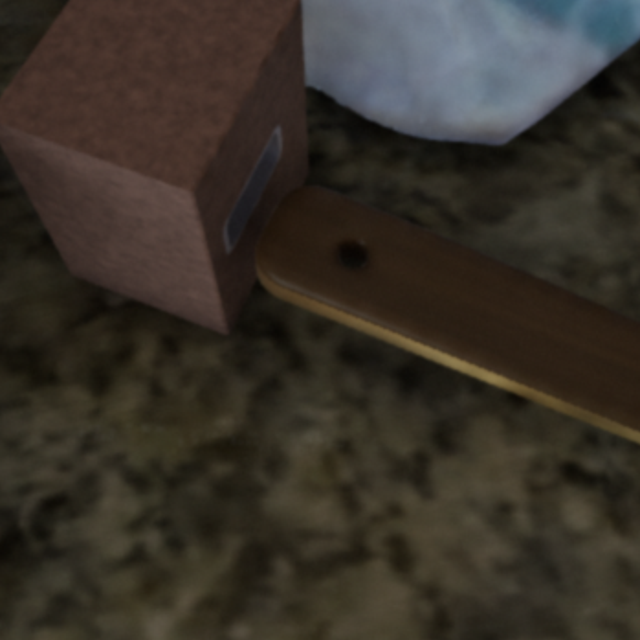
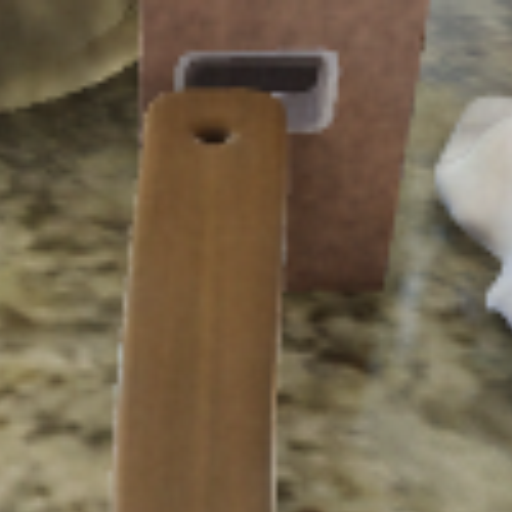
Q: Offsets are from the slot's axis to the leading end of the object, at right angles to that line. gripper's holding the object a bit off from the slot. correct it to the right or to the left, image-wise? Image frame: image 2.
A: to the right
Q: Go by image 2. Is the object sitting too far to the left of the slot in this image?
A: Yes
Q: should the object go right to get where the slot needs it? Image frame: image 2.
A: yes
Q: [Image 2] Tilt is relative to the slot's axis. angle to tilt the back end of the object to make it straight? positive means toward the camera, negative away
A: +4°
